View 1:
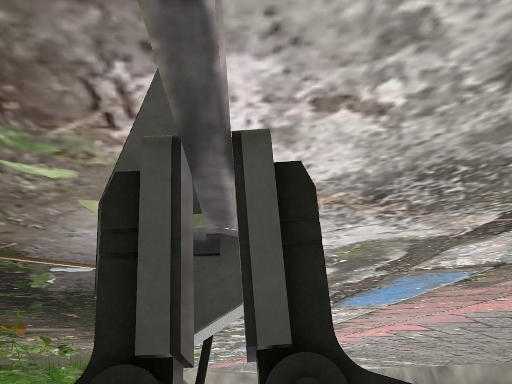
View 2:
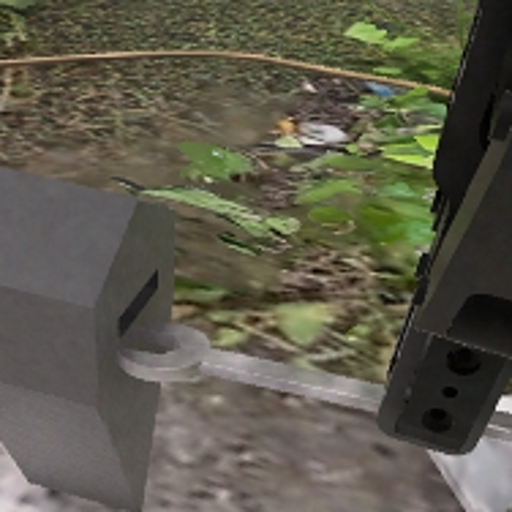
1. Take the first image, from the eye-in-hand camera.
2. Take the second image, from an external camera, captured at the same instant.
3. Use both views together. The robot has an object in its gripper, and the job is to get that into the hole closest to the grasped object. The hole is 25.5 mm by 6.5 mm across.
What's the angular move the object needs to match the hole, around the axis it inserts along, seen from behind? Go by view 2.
7.8 degrees counterclockwise

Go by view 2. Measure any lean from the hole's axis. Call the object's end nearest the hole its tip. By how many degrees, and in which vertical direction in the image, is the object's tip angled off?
1.8° down

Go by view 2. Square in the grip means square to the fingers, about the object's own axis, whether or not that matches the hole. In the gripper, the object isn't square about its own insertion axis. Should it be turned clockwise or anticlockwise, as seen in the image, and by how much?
anticlockwise, 9.2°

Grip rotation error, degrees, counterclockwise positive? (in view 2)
-9.2°

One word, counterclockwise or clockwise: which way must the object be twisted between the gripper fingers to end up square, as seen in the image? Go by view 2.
counterclockwise

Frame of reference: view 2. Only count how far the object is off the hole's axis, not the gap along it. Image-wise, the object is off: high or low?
Low

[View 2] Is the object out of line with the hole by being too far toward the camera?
Yes
